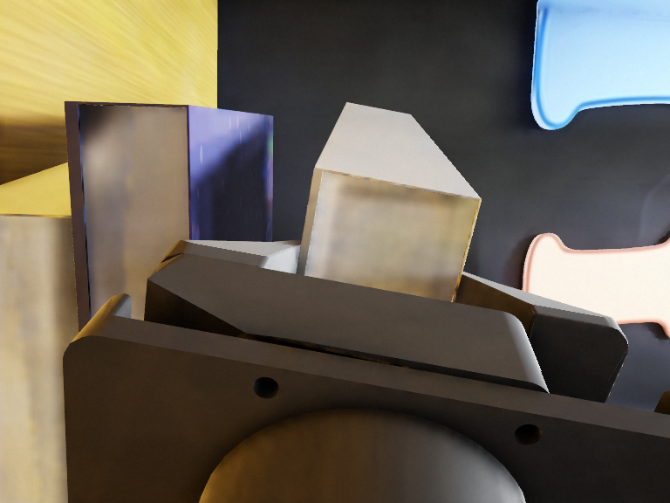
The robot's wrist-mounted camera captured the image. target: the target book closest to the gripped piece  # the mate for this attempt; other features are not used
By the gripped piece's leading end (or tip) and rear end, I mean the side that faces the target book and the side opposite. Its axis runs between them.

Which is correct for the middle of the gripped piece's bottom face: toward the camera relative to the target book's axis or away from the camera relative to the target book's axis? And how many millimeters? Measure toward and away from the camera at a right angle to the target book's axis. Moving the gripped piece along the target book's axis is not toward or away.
Can't tell exactly from this view: somewhere between 14 mm toward and 5 mm away. A closer look or another angle would help.

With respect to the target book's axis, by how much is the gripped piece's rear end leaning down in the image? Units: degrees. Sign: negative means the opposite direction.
9

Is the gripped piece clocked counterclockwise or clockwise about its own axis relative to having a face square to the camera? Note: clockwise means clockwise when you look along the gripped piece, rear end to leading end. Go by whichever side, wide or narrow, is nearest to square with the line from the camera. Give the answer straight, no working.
Counterclockwise

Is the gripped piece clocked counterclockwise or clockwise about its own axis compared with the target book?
Counterclockwise

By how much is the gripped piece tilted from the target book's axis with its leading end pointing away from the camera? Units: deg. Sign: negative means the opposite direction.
1

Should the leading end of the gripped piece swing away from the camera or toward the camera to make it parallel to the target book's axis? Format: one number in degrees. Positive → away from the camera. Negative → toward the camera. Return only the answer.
-1

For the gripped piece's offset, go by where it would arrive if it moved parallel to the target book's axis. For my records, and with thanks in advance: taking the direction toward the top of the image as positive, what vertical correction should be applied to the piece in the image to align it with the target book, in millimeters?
-3 mm

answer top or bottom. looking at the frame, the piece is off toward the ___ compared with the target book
top

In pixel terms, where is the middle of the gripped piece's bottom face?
(307, 285)

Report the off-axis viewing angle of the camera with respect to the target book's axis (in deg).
84°

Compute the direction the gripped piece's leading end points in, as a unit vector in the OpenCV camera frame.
[-0.98, -0.19, -0.01]

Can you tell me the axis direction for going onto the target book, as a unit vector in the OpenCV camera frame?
[-1.00, -0.03, -0.03]

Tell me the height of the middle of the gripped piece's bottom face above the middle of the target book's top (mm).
30 mm

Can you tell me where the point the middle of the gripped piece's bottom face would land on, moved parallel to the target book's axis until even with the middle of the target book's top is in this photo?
(250, 283)
